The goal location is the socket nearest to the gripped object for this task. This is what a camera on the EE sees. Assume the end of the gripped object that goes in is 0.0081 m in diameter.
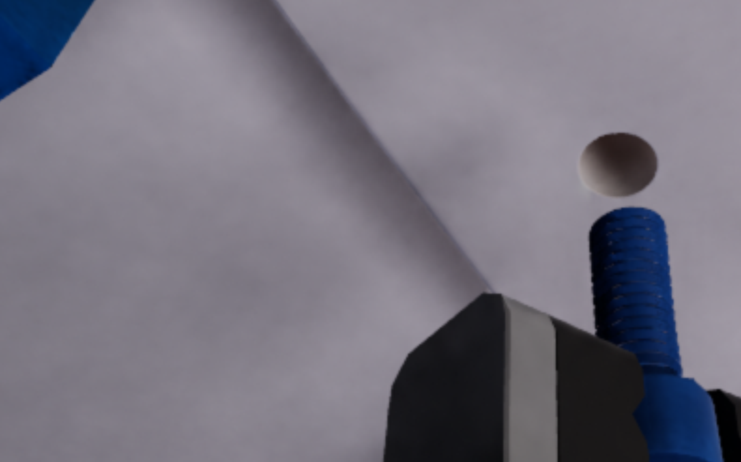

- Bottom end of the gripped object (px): [627, 230]
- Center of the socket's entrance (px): [618, 166]
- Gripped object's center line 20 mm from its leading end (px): [643, 406]
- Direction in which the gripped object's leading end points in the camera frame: [-0.08, -0.77, 0.63]
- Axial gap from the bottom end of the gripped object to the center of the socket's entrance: 21.2 mm
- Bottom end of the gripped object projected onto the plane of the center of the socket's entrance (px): [615, 118]
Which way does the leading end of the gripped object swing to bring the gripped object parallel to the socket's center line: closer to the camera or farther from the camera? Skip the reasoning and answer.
Farther
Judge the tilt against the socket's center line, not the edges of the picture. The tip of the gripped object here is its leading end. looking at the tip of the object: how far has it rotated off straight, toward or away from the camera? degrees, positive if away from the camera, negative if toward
-16°
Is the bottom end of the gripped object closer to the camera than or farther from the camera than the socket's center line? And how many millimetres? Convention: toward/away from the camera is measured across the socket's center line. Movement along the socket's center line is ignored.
Closer, 6.7 mm
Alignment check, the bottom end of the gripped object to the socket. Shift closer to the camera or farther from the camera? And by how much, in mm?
Farther, 6.7 mm
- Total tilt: 16°
